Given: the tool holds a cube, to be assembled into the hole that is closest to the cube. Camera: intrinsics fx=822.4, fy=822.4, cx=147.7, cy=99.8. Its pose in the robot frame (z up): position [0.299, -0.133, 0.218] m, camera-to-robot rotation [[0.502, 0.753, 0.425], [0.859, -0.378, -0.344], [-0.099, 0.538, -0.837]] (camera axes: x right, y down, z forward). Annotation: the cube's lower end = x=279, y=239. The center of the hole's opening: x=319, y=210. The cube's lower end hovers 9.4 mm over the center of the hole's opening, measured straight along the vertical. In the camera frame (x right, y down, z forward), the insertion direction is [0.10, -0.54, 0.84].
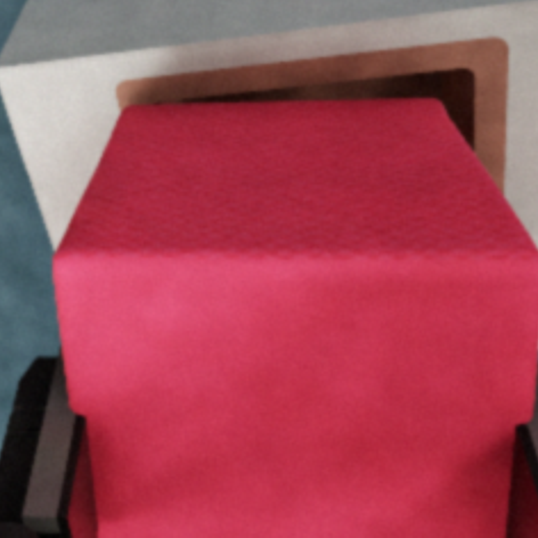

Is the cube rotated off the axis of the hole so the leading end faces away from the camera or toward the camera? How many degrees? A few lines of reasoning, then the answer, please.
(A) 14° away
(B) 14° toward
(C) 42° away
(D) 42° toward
Leading end at x=279, y=239
50 mm back along its center line: x=289, y=375
If it were straight, that would be at x=289, y=424
The difference has a component of 42.4 px toward the camera
At about 3.61 px/mm, that's 42.4 / 3.61 = 11.7 mm
Its rear end leans asin(11.7 / 50) = 14° that way, so its leading end points away from the camera
=> A
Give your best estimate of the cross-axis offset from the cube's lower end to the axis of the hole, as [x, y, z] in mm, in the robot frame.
[3.6, 9.3, 0.0]
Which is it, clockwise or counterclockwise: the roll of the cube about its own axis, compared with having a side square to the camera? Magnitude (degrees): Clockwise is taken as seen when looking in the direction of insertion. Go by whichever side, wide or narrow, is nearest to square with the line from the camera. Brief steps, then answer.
Across its leading end, its midline runs from x=133, y=239 to x=433, y=239
Square to the camera, that would run from x=134, y=246 to x=433, y=232
So it's rolled about 3° clockwise
=> Clockwise, 3°
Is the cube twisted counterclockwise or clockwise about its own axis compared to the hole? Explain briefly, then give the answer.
Across its leading end, its midline runs from x=133, y=239 to x=433, y=239
Matched to the hole, that would run from x=135, y=253 to x=432, y=224
So it's rolled about 6° clockwise
=> Clockwise
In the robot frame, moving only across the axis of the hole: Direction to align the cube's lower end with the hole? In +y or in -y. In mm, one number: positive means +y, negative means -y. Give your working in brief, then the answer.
Move right ≈ 9.9 mm, along [0.36, 0.93, 0.00]
Move away from the camera ≈ 0.0 mm, along [0.93, -0.36, 0.00]
y: 9.9 × 0.93 + 0.0 × -0.36 = 9.2 mm
=> 9.2
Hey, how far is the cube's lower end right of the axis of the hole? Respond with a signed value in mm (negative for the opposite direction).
-9.9
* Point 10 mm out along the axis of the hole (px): x=322, y=238
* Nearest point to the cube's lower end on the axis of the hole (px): x=322, y=237
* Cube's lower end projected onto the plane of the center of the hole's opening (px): x=278, y=213
